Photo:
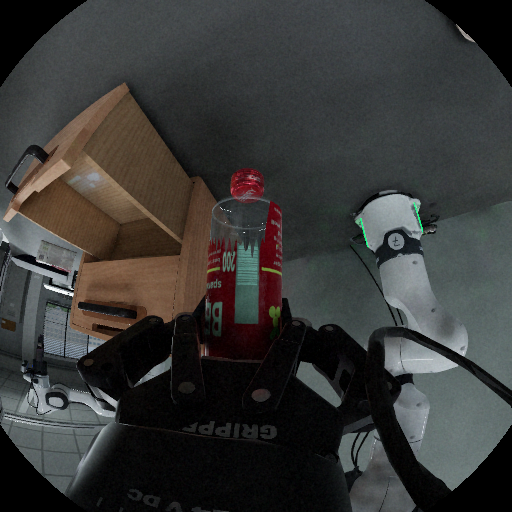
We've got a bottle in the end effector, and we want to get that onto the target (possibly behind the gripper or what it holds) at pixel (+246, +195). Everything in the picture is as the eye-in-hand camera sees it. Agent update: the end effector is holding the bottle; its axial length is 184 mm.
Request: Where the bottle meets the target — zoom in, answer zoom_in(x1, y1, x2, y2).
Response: zoom_in(160, 140, 360, 340)
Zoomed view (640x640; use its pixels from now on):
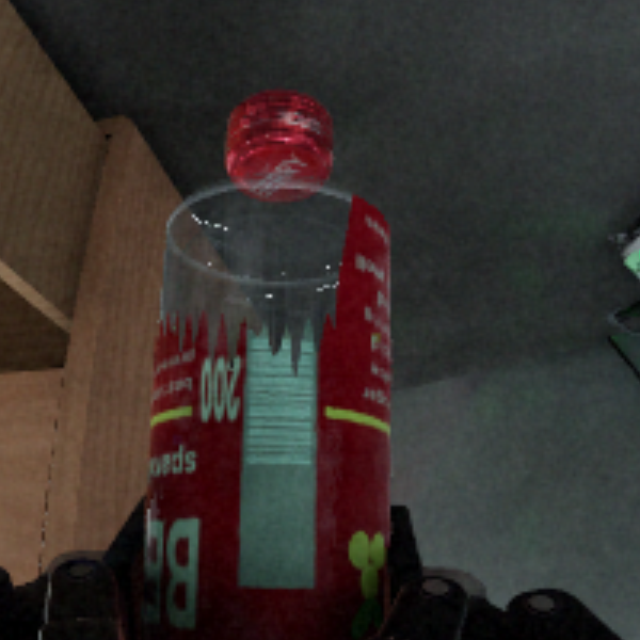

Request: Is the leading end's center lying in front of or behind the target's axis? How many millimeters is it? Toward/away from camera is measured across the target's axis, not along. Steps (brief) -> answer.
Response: Leading end at [277, 224], target at [278, 177]
Gap along the axis ≈ 14.2 mm
Pushed straight on, it lands at [280, 178]
Its miss has a component of 1.6 px away from the viewer
Scale that way ≈ 2.37 px/mm
Offset = 1.6 / 2.37 = 0.7 mm
Answer: 0.7 mm behind

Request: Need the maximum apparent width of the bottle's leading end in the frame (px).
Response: 205

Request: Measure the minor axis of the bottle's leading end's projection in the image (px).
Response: 99

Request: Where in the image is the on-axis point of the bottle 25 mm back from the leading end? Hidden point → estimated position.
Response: [273, 319]

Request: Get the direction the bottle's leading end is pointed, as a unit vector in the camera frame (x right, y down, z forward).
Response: [0.02, -0.96, 0.29]

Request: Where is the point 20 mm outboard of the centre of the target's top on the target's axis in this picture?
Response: [275, 243]

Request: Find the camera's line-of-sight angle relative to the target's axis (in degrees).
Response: 52

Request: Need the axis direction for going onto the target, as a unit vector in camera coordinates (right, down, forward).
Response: [0.02, -0.93, 0.36]

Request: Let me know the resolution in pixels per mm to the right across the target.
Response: 3.9

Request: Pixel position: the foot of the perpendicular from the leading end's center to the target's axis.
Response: [276, 223]
